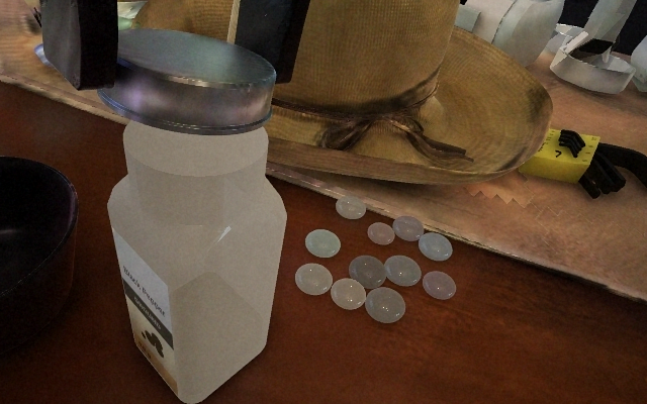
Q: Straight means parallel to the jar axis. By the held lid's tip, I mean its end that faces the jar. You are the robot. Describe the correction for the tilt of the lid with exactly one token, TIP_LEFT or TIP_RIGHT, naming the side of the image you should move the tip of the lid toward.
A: TIP_RIGHT
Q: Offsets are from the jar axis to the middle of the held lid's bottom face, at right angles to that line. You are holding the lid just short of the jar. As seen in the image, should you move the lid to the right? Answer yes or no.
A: Yes
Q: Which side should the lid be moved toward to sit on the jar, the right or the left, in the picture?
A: right
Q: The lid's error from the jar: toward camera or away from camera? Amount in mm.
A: Away from camera, 4 mm.
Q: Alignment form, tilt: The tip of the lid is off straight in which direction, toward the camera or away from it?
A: The tip is off straight by 6° toward the camera.
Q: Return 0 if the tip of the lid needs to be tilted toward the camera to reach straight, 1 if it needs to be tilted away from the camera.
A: 1
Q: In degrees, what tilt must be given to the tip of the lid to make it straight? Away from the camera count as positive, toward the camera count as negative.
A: +6°
